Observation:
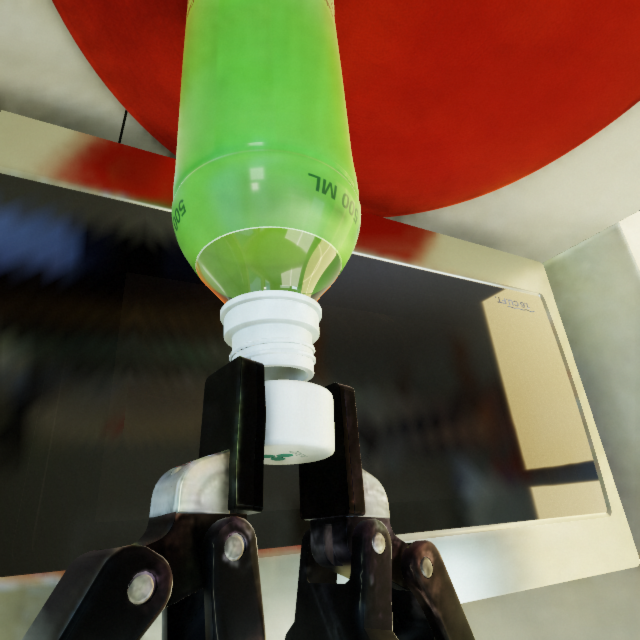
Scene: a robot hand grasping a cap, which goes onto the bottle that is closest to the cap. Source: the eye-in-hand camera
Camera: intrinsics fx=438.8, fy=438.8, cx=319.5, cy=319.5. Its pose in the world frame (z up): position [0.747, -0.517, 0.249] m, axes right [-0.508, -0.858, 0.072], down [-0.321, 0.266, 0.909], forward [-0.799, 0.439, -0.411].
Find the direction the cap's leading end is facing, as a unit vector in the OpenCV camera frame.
[-0.03, -0.88, 0.47]

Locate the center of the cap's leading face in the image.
(282, 396)

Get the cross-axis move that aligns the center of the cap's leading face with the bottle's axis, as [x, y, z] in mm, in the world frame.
[1.4, 2.2, 0.0]

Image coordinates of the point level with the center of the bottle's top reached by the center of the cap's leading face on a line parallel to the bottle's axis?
(282, 377)

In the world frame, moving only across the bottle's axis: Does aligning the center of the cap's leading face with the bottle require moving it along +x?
Yes

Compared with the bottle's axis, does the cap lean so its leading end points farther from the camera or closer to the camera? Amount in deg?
Farther, 4 deg

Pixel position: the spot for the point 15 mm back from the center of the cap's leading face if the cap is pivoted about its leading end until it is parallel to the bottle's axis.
(284, 447)

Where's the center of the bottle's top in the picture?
(273, 377)

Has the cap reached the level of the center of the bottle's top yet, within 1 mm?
No

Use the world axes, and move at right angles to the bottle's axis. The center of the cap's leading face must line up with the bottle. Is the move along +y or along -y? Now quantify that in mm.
+y, 2.2 mm

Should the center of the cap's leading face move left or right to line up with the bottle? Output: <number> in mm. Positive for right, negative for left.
-2.6

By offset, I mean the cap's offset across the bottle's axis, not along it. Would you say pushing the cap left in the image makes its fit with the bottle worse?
No

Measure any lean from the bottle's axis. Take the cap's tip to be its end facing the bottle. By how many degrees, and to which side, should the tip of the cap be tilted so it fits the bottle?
3° to the left

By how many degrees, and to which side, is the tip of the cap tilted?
3° to the right

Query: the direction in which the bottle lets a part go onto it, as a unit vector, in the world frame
[0.00, 0.00, -1.00]

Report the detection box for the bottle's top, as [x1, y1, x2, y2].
[231, 364, 314, 388]

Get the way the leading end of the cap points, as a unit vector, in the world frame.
[-0.08, 0.00, -1.00]

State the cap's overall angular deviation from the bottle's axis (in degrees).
5 deg
